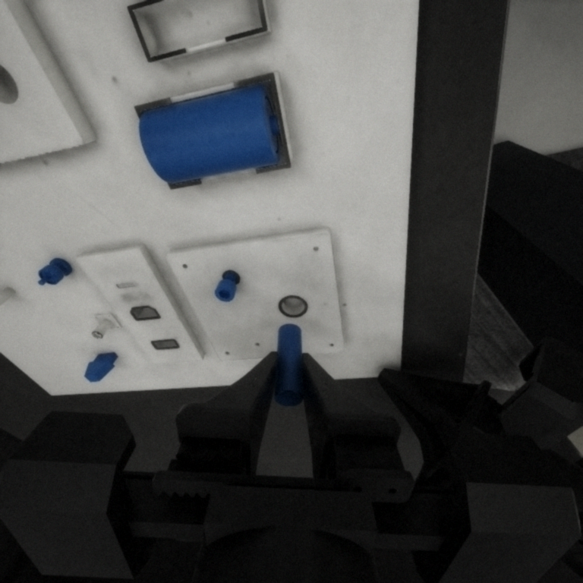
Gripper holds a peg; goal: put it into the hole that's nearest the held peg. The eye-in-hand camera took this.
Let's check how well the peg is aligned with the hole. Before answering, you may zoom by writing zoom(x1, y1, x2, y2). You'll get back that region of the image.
zoom(230, 270, 370, 410)
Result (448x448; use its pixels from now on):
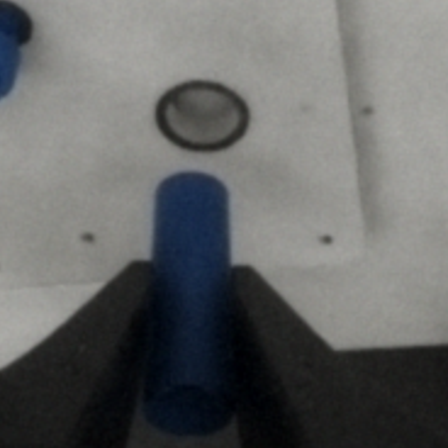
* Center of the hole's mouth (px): (202, 117)
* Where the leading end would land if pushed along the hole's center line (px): (198, 127)
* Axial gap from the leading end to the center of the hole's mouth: 22.1 mm

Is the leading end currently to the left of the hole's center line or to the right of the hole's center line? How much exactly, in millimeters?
Left, 0.5 mm

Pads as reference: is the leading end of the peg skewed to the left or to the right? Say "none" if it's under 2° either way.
none
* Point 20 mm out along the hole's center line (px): (196, 178)
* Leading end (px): (191, 196)

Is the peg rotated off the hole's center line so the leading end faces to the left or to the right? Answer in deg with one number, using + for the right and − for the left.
-3

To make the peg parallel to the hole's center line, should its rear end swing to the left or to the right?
Left

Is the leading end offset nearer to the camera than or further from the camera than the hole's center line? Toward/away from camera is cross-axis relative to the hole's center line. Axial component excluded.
Further

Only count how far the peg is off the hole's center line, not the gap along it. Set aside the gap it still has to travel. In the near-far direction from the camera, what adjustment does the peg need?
Move it nearer the camera.
